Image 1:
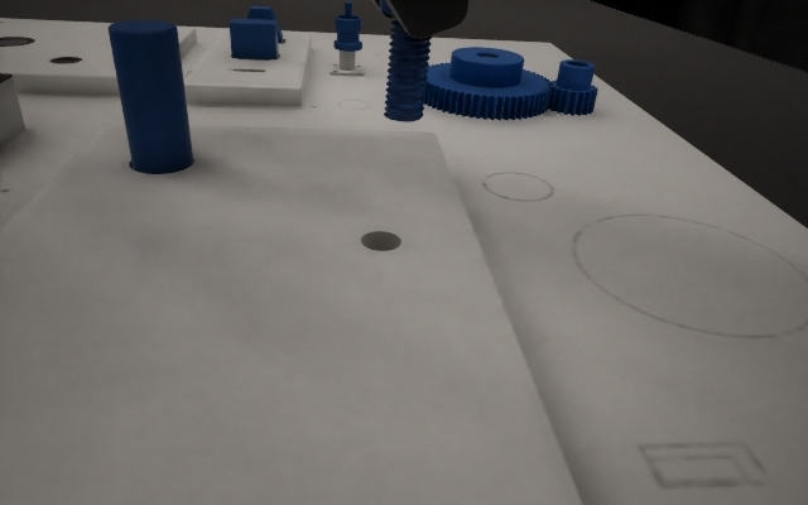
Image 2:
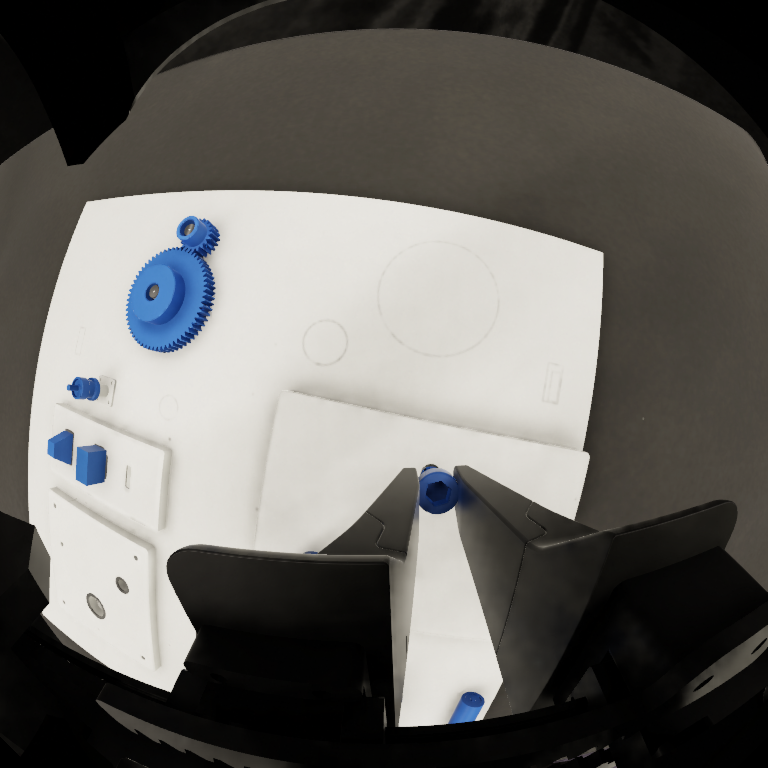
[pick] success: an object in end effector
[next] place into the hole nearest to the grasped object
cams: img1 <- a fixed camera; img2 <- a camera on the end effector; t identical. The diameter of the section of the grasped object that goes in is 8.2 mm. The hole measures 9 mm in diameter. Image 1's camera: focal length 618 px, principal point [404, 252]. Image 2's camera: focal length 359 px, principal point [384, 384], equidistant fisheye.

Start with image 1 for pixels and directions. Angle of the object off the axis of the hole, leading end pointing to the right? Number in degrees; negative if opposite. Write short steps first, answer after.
Leading end at [403, 115]
10 mm back along its center line: [407, 67]
If it were straight, that would be at [406, 67]
The difference has a component of 1.3 px to the right
At about 5.01 px/mm, that's 1.3 / 5.01 = 0.3 mm
Its back end leans asin(0.3 / 10) = 2° that way, so its leading end points to the left
Answer: -2

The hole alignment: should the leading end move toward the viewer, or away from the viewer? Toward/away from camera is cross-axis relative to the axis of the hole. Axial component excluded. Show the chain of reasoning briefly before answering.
Leading end at [403, 115], hole at [381, 240]
Gap along the axis ≈ 28.2 mm
Pushed straight in, it lands at [396, 235]
Its miss has a component of 6.0 px away from the viewer
Scale that way ≈ 2.1 px/mm
Offset = 6.0 / 2.1 = 2.9 mm
Answer: toward
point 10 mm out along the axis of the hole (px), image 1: [383, 200]
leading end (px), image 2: [430, 477]
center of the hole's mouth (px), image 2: [430, 474]
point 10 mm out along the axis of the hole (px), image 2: [432, 478]
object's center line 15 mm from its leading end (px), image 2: [434, 484]
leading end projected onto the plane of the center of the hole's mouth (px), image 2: [426, 465]
